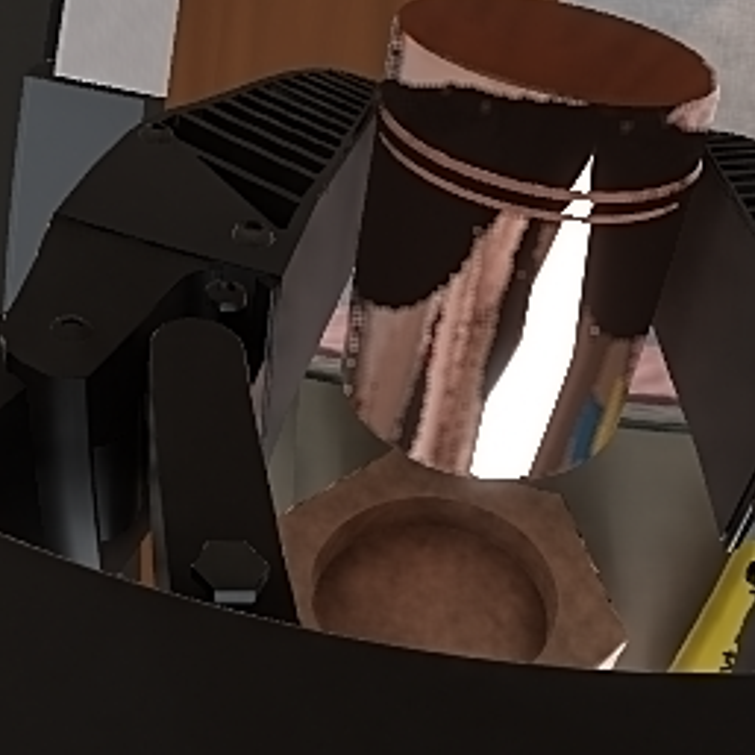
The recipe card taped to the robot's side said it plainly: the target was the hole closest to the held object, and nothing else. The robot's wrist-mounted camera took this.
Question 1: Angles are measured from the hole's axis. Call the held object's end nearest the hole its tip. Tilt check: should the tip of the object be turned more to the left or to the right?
right
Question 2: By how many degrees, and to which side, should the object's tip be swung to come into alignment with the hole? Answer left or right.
2 degrees, right
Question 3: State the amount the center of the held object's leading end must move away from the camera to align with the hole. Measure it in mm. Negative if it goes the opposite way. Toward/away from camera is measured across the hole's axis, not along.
-7.1
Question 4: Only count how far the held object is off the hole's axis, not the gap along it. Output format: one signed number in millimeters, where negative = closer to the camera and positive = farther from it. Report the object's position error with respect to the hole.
7.1
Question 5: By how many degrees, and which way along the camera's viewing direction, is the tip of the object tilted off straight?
9° toward the camera
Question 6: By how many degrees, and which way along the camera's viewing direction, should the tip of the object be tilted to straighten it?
9° away from the camera
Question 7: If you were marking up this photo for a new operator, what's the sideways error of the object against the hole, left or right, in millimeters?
Right, 0.8 mm
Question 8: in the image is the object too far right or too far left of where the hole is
too far right
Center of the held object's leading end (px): [480, 387]
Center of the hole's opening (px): [435, 591]
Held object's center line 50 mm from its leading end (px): [549, 88]
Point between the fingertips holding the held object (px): [520, 162]
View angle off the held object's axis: 52°
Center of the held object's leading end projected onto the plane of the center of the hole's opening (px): [445, 562]
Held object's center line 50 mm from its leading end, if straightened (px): [533, 110]
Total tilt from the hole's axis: 9°
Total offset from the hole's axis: 7.2 mm
